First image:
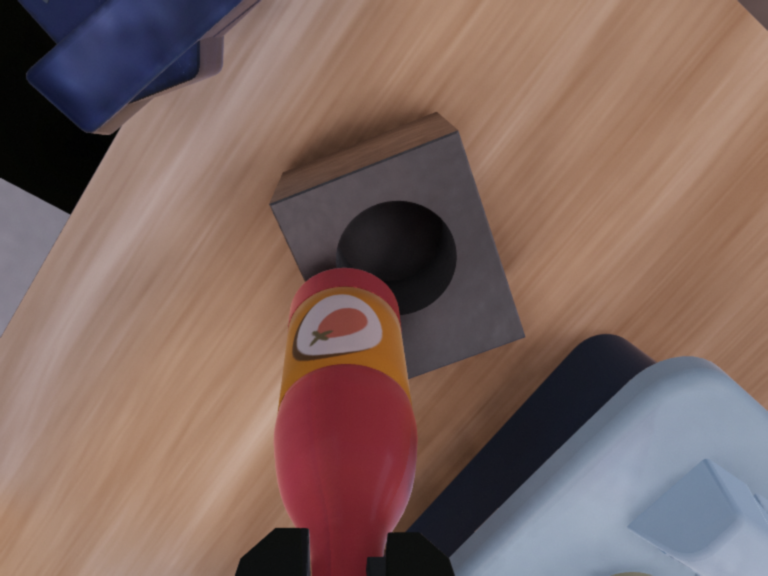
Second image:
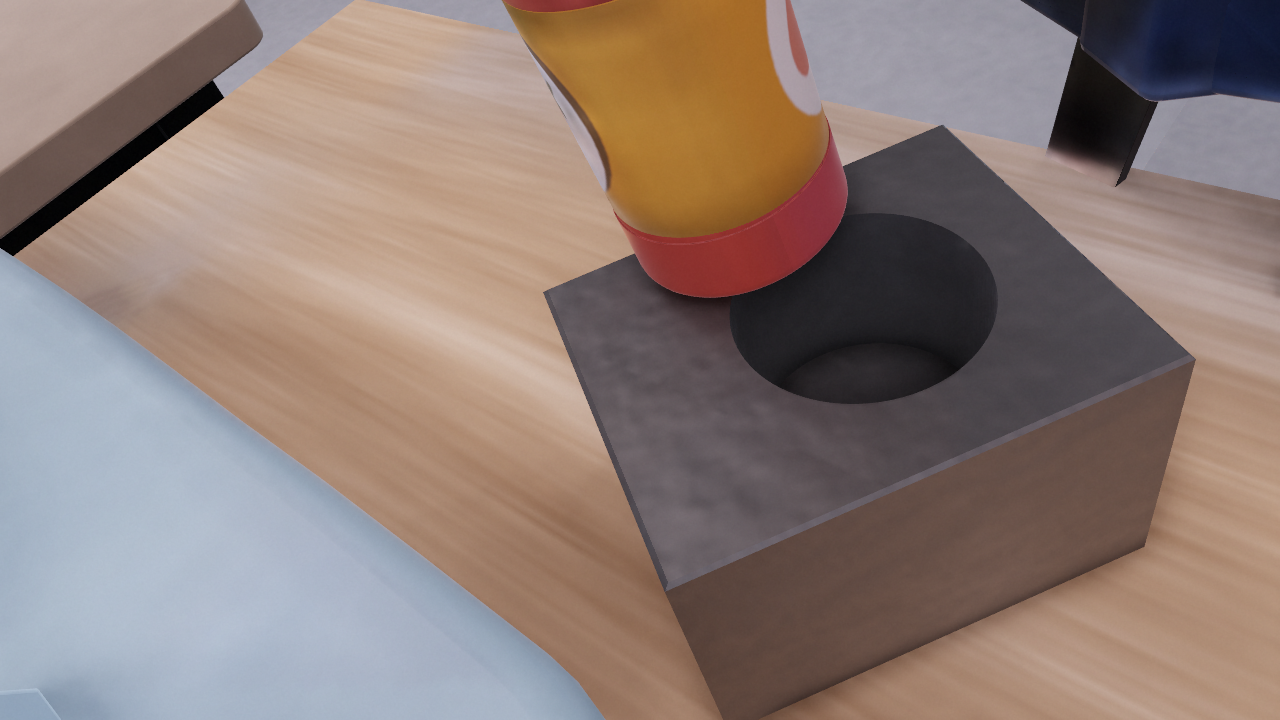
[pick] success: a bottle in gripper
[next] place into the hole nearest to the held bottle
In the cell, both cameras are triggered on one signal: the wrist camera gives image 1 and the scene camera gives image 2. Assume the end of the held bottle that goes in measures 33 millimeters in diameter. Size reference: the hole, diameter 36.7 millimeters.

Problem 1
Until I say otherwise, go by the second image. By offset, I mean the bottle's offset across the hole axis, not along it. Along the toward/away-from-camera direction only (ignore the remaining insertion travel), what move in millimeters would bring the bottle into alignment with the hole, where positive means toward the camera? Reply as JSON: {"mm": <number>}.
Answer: {"mm": 16.5}
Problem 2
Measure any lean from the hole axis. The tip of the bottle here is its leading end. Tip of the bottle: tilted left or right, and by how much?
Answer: Right by 8°
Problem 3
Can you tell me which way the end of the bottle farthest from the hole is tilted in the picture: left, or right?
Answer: Left
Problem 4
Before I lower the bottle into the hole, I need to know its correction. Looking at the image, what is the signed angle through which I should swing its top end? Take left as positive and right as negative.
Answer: -8°
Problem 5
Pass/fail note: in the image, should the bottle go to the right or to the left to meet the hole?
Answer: To the right
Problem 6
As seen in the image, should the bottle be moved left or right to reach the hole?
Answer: Right
